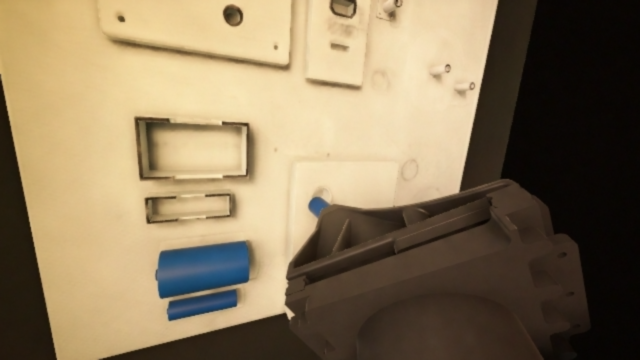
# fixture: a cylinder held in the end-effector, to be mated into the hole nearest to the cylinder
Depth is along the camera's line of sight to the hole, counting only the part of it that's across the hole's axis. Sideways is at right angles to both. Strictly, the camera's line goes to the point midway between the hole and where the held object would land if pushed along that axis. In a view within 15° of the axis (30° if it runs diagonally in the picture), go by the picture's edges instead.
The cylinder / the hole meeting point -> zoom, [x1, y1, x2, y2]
[260, 150, 360, 250]
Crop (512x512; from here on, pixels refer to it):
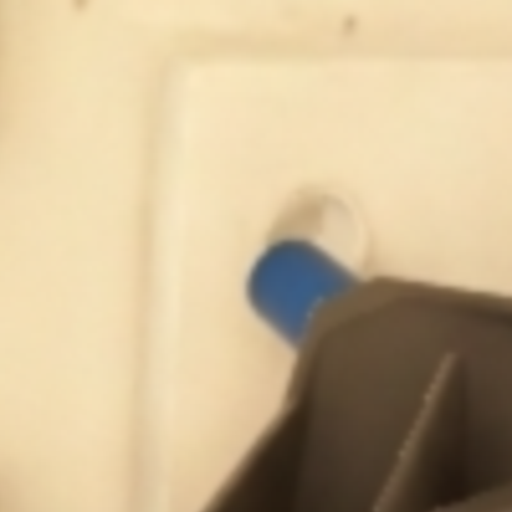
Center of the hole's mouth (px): (313, 243)
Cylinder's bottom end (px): (289, 282)
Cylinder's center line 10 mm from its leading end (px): (312, 302)
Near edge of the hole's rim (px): (277, 215)
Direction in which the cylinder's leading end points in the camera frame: [-0.39, -0.23, 0.89]
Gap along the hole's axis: 1.6 mm
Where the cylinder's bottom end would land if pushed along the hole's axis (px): (285, 279)
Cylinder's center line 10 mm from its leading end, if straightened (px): (314, 302)
